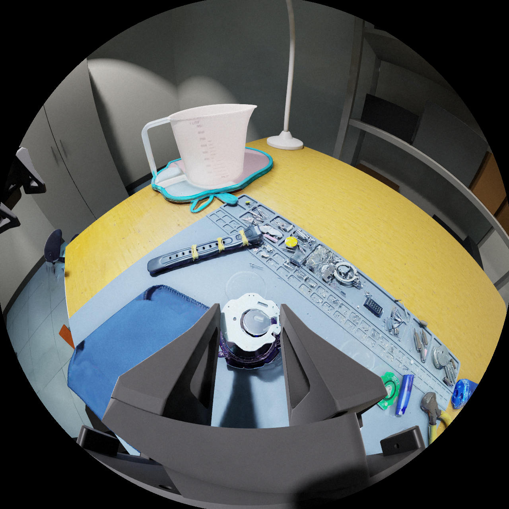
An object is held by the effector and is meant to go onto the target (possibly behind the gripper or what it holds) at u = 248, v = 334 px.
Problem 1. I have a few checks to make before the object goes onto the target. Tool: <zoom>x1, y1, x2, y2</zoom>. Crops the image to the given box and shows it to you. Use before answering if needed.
<zoom>210, 260, 310, 360</zoom>
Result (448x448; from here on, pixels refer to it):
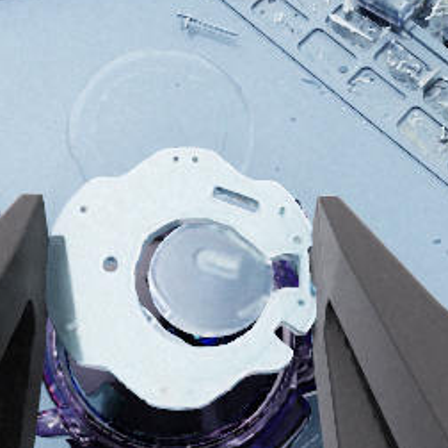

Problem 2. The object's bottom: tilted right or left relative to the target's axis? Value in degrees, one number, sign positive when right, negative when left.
1

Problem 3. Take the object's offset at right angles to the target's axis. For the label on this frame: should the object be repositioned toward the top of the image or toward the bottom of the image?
Bottom

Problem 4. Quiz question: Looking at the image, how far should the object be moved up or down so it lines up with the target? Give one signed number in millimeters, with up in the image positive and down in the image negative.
-2.1 mm
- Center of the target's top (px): (170, 333)
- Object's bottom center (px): (181, 277)
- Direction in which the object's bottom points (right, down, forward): [0.02, 0.62, 0.78]

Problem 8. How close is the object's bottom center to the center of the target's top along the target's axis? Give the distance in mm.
Hard to tell from nearly end-on: probably 29 to 45 mm. A look from the side would help.
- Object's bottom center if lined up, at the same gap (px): (165, 291)
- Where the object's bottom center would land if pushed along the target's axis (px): (183, 322)
